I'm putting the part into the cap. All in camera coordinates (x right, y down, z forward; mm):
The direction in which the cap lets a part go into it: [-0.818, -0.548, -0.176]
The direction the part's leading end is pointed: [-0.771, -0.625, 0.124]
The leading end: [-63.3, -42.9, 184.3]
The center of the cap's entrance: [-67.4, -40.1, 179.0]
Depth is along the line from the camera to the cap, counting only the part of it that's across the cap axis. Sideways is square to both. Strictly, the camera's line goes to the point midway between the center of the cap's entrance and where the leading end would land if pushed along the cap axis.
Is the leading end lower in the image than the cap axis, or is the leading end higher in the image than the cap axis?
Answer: higher
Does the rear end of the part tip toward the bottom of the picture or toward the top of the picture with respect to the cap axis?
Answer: down
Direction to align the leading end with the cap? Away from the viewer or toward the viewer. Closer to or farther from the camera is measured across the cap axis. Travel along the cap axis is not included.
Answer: toward
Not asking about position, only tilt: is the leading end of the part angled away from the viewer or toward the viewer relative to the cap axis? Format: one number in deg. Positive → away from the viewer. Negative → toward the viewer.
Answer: 17.2
